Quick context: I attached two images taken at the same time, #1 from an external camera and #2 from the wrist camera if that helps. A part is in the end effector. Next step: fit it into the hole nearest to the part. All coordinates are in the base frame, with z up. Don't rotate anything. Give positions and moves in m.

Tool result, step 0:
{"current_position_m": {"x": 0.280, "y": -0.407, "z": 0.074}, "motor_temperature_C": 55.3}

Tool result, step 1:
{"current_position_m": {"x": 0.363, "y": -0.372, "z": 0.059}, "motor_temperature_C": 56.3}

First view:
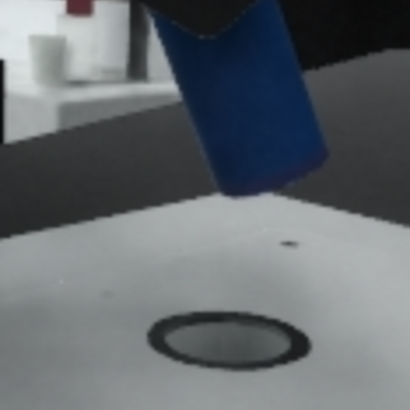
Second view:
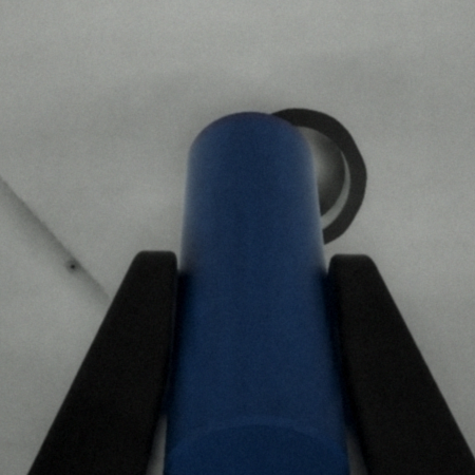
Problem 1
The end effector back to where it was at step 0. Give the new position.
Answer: {"x": 0.280, "y": -0.407, "z": 0.074}
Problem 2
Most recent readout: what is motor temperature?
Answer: 56.3 C
